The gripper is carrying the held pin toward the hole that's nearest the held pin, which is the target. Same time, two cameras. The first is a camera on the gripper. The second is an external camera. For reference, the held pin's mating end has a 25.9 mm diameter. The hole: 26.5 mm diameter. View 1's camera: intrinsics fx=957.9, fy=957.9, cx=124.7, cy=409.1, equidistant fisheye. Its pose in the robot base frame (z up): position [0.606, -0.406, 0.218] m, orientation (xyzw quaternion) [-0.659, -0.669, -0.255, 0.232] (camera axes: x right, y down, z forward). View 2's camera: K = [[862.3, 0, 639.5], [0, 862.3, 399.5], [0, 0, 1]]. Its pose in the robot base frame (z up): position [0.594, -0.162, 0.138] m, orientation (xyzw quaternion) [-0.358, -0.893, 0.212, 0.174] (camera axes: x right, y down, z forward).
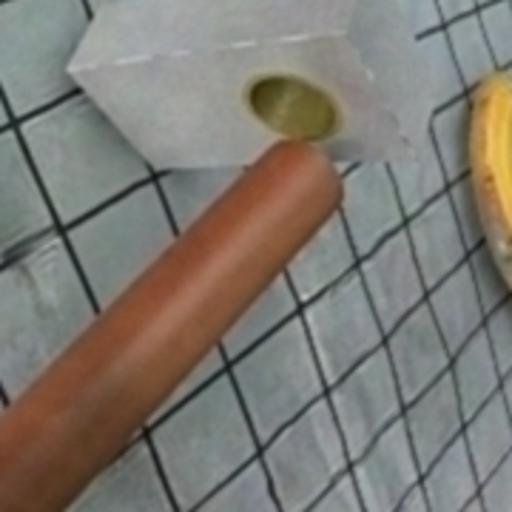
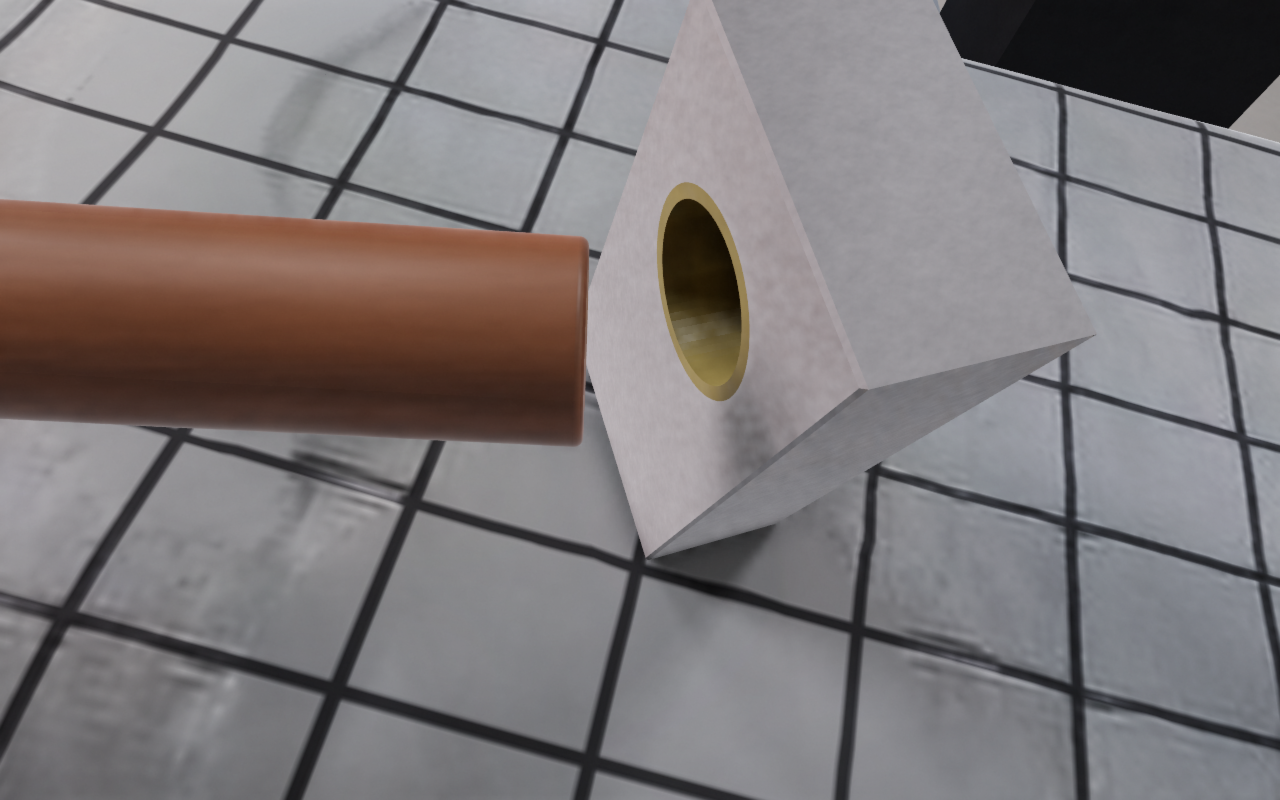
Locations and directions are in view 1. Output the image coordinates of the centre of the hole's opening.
x=292, y=107

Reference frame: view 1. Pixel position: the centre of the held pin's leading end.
x=306, y=175

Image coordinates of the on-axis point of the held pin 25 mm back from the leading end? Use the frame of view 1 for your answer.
x=258, y=225

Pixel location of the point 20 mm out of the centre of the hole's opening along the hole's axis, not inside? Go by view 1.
x=272, y=161

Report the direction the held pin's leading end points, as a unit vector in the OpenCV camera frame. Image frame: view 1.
[0.62, -0.68, 0.39]

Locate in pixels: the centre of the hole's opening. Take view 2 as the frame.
x=698, y=294

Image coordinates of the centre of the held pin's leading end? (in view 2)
x=588, y=343

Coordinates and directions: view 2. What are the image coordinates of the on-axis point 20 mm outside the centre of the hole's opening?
x=562, y=320

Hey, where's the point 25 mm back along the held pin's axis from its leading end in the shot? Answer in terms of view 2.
x=383, y=331

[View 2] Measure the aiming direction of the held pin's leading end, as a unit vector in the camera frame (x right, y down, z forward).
[1.00, 0.05, 0.06]

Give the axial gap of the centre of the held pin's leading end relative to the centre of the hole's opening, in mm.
19.8

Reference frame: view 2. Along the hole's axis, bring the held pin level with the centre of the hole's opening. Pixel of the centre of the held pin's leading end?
x=731, y=314

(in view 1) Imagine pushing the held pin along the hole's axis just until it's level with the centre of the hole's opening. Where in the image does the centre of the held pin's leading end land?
x=325, y=122

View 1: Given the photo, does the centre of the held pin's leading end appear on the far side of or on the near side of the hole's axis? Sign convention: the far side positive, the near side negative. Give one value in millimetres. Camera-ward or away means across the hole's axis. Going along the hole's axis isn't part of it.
0.7

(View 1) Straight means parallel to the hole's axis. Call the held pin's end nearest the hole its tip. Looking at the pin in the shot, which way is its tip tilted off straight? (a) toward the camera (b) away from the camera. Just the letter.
b

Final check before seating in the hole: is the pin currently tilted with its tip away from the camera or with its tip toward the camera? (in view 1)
It is tilted with its tip 10.3° away from the camera.

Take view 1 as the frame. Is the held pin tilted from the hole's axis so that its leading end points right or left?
right

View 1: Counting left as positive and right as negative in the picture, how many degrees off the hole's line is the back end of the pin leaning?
18.0°

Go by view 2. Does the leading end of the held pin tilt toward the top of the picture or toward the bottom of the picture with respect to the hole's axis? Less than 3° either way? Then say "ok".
down
